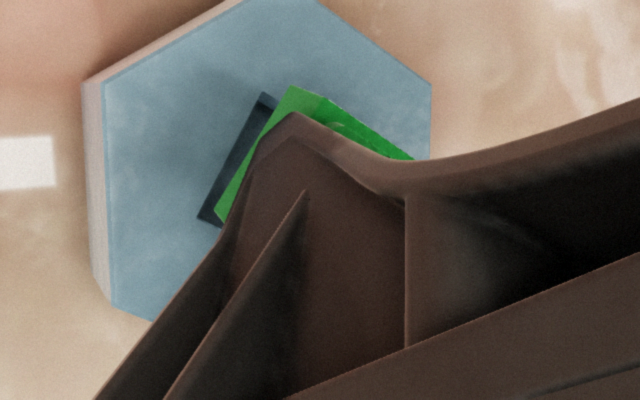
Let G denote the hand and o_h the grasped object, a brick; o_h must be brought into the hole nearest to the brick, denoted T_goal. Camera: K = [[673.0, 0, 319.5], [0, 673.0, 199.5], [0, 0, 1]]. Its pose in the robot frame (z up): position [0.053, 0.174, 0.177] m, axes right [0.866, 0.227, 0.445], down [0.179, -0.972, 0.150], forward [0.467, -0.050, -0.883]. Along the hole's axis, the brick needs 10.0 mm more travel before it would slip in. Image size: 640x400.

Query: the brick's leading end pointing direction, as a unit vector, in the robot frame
[0.04, 0.15, -0.99]
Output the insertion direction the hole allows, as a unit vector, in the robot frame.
[0.00, 0.00, -1.00]
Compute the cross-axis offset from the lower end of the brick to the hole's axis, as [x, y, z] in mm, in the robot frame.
[-0.4, -2.4, 0.0]
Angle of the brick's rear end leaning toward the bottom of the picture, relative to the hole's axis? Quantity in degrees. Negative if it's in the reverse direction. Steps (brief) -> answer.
Leading end at (308, 181)
10 mm back along its center line: (325, 193)
If it were straight, that would be at (328, 187)
The difference has a component of 7.0 px toward the bottom of the picture
At about 4.72 px/mm, that's 7.0 / 4.72 = 1.5 mm
Its rear end leans asin(1.5 / 10) = 9° that way, so its leading end points toward the top of the picture
So: 9
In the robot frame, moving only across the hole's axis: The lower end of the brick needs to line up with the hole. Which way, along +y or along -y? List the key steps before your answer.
Move toward the bottom of the picture ≈ 2.5 mm, along [-0.08, -1.00, 0.00]
Move to the far side ≈ -0.2 mm, along [1.00, -0.08, 0.00]
y: 2.5 × -1.0 + -0.2 × -0.08 = -2.5 mm
So: -y
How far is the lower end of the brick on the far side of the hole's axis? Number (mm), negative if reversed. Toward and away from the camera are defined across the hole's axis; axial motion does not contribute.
0.2
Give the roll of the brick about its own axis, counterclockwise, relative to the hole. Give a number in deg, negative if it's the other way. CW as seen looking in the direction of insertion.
-1
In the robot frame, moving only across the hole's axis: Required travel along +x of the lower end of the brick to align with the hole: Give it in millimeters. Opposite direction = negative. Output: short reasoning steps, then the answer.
Move toward the bottom of the picture ≈ 2.5 mm, along [-0.08, -1.00, 0.00]
Move to the far side ≈ -0.2 mm, along [1.00, -0.08, 0.00]
x: 2.5 × -0.08 + -0.2 × 1.0 = -0.4 mm
So: -0.4
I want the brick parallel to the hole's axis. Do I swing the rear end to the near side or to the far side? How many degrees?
far side, 2 degrees
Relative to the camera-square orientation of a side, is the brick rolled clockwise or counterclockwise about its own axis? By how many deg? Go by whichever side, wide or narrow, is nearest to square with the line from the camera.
counterclockwise, 4 degrees
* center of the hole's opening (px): (286, 185)
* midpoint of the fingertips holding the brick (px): (341, 161)
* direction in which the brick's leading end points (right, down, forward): [-0.37, -0.28, 0.88]
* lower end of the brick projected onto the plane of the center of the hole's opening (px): (290, 176)
